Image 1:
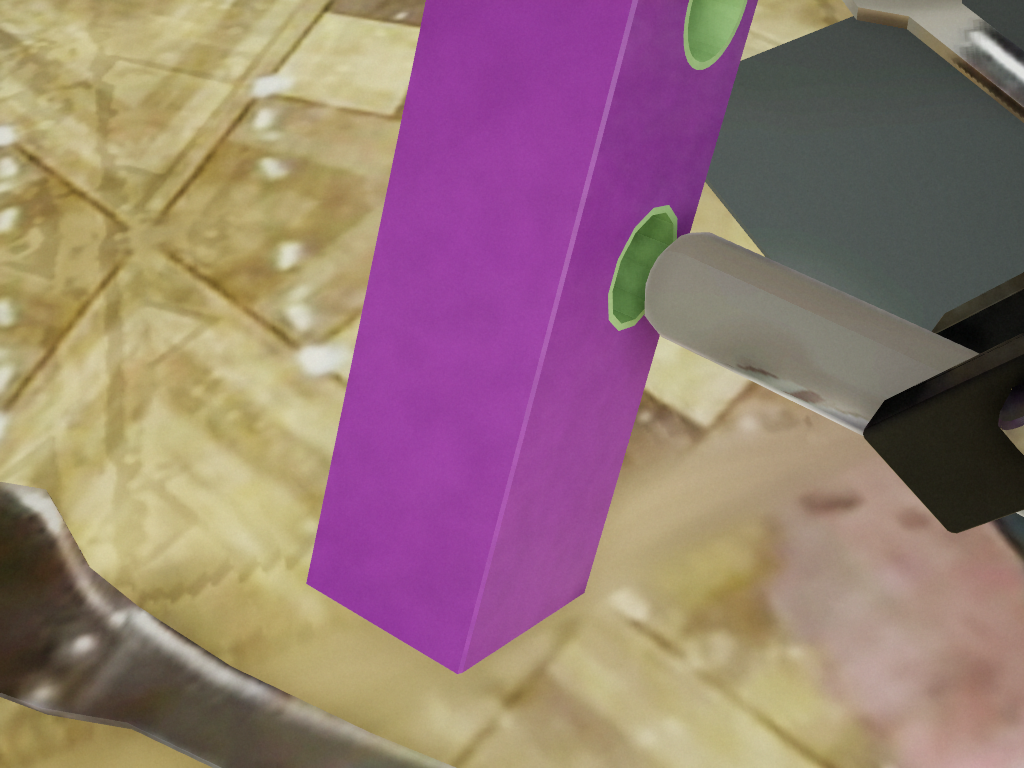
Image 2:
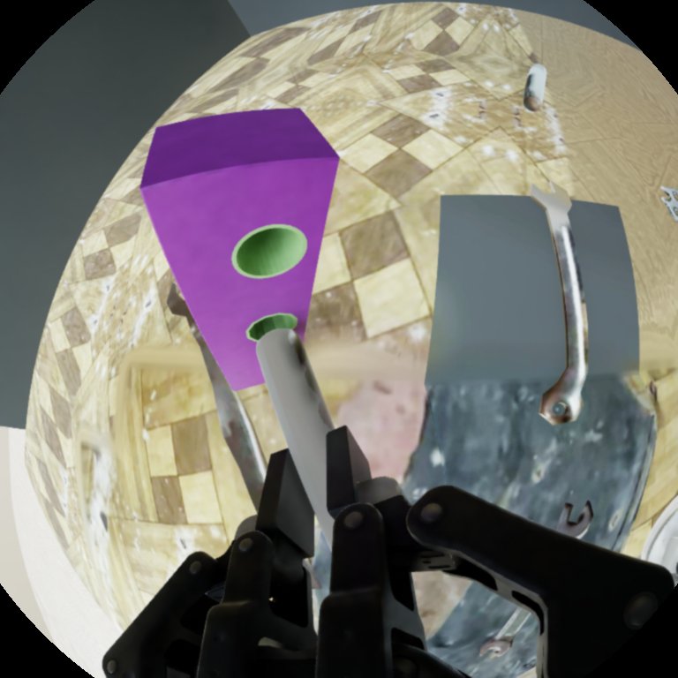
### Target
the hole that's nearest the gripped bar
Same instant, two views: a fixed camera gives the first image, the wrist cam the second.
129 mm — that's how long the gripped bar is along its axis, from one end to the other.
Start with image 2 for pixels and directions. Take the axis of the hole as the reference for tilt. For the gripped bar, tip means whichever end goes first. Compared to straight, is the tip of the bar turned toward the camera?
Yes
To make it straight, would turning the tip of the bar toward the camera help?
No
